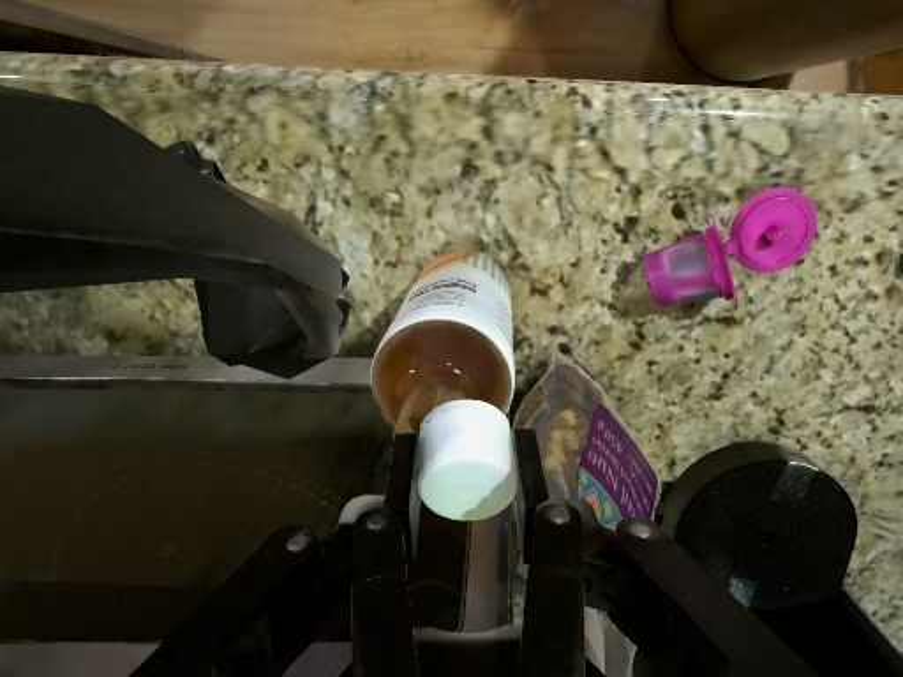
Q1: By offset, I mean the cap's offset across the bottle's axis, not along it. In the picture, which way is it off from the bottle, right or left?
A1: right

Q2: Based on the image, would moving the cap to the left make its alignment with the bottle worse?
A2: No

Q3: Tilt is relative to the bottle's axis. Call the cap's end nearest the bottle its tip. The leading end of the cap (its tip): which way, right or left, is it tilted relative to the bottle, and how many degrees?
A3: Left, 6°

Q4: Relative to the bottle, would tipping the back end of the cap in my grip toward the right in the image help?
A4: No

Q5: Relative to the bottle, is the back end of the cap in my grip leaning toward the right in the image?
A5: Yes

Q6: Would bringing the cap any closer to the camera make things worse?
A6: Yes

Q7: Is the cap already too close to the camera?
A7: Yes

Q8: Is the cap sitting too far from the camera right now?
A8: No

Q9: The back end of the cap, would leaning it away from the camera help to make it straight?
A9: No

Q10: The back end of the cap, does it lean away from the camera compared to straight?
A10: Yes
